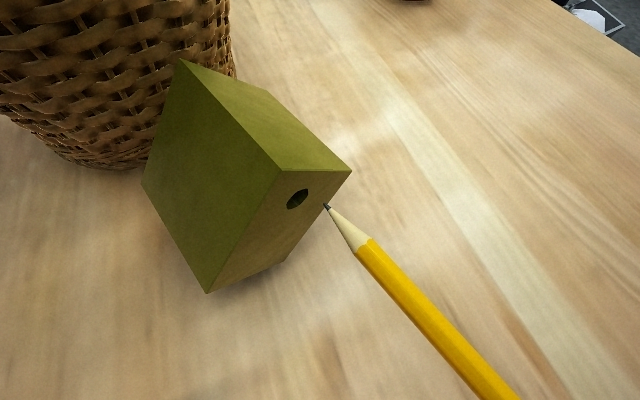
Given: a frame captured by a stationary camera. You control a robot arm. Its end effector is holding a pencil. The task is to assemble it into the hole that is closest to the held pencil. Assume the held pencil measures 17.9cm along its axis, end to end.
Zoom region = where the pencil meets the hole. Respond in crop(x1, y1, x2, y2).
crop(240, 140, 390, 290)
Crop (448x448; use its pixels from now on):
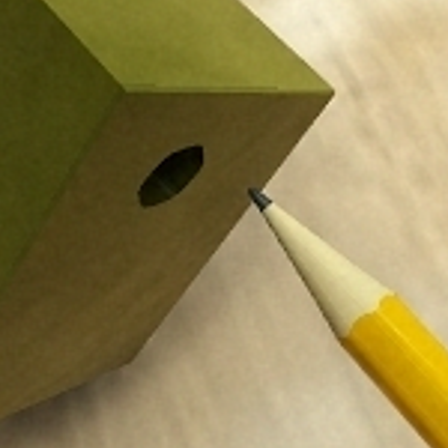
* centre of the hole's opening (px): [172, 176]
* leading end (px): [249, 187]
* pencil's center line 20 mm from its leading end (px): [378, 331]
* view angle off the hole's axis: 66 degrees
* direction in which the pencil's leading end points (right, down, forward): [-0.64, -0.71, 0.30]
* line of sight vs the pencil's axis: 74 degrees
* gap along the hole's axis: 6.2 mm
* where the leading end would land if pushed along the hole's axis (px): [212, 148]
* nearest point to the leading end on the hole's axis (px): [208, 217]
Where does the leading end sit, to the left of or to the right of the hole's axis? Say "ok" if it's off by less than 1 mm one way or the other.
right
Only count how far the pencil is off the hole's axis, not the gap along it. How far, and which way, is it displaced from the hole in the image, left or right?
5.3 mm right
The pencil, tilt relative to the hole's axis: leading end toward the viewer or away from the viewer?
toward
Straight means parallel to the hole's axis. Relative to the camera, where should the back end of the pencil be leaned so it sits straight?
Toward the camera
